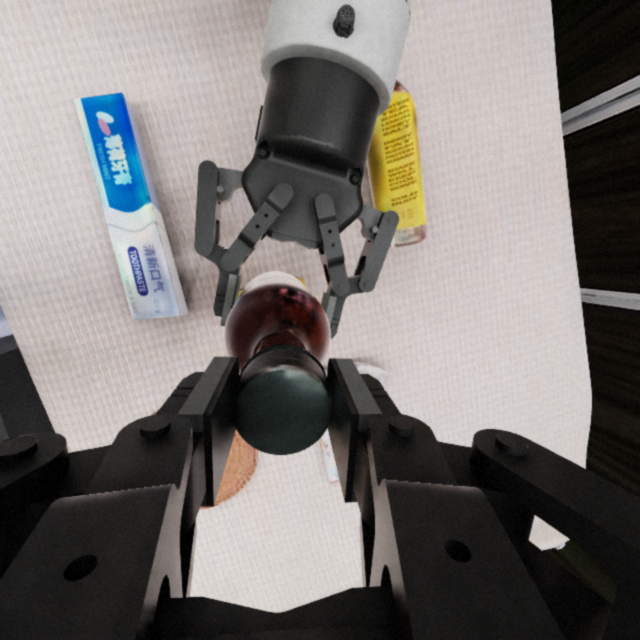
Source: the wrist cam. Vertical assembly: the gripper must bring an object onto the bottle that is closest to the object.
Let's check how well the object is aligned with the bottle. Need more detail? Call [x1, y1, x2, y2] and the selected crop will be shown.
[170, 290, 350, 470]
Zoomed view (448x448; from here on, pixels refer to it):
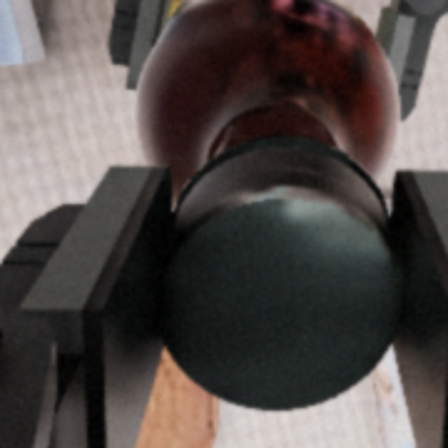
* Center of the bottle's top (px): (276, 192)
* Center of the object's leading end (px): (281, 238)
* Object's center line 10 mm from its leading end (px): (281, 276)
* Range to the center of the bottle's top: 14.5 cm
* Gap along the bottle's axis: 30.6 mm
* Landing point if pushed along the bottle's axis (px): (277, 172)
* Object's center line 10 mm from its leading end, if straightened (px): (283, 268)
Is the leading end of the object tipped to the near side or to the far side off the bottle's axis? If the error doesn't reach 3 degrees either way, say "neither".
Near side
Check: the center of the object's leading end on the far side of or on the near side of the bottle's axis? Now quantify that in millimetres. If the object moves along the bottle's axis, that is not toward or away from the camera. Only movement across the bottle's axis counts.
3.5 mm to the near side
